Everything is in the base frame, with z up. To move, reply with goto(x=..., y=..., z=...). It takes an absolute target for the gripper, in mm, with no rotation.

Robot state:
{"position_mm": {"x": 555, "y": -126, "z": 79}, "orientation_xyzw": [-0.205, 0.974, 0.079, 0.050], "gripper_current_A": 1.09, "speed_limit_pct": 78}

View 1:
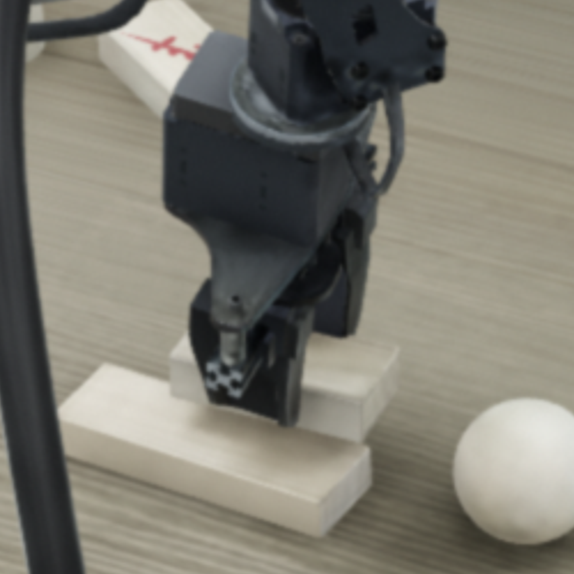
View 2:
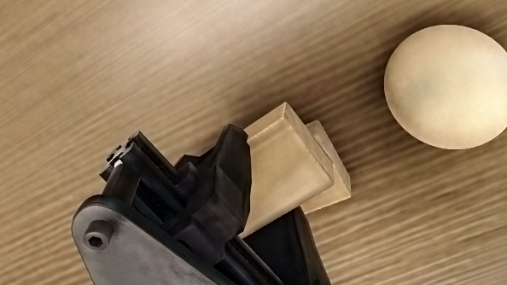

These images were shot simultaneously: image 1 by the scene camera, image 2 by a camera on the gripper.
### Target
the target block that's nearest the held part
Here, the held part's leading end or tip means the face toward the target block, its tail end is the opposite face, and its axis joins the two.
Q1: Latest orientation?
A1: [-0.205, 0.974, 0.079, 0.050]
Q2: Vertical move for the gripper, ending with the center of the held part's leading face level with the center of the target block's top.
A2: goto(x=555, y=-126, z=70)
